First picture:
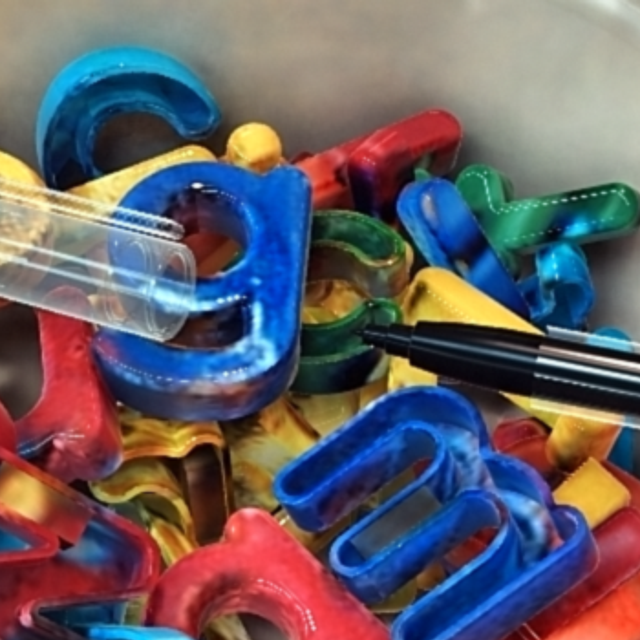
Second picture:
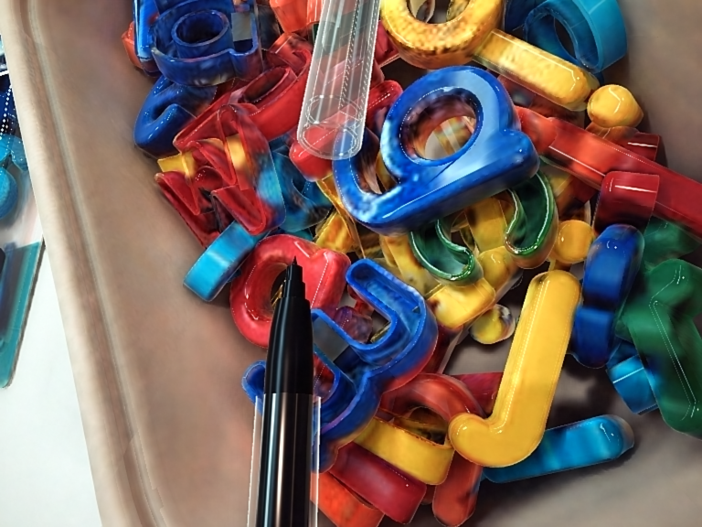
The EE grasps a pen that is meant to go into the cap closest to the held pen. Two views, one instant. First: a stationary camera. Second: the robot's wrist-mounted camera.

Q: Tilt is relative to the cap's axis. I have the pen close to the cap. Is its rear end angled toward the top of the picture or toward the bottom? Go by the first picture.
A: Top
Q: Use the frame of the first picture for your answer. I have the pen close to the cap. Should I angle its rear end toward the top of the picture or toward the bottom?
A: Bottom
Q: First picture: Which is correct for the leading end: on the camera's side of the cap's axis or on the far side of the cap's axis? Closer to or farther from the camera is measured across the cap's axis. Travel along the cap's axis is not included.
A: Camera's side
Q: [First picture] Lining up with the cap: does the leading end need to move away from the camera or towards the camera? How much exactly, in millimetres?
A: 2.5 mm away
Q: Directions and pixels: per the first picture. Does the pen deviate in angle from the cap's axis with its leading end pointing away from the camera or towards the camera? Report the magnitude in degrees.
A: 6° towards
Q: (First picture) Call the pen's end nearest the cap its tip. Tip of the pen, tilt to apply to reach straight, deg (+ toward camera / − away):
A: -6°
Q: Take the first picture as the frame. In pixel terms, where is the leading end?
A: (346, 330)
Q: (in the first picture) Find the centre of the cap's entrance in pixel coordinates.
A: (174, 293)
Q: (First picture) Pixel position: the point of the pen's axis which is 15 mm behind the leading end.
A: (492, 358)
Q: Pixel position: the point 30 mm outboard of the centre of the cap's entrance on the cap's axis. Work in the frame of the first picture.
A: (442, 363)
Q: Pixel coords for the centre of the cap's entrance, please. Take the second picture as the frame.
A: (328, 142)
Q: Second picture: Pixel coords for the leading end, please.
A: (295, 254)
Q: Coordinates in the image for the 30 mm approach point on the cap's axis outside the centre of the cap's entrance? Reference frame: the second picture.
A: (298, 326)
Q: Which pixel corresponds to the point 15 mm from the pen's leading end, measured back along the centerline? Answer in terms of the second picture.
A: (290, 360)
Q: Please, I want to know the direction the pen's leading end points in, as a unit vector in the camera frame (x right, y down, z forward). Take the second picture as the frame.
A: [0.00, -0.93, 0.37]
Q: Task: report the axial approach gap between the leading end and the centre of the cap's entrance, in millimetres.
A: 20.2
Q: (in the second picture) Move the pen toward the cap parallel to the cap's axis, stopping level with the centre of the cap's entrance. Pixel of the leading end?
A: (316, 134)
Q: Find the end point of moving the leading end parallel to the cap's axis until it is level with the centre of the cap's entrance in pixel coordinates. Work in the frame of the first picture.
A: (166, 283)
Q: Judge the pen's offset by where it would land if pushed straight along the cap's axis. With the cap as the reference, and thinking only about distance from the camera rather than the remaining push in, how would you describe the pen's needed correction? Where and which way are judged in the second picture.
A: Further from the camera
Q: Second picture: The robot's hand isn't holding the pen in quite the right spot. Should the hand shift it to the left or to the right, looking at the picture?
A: It should shift it to the right.
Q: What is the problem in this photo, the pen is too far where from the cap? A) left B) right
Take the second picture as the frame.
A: A
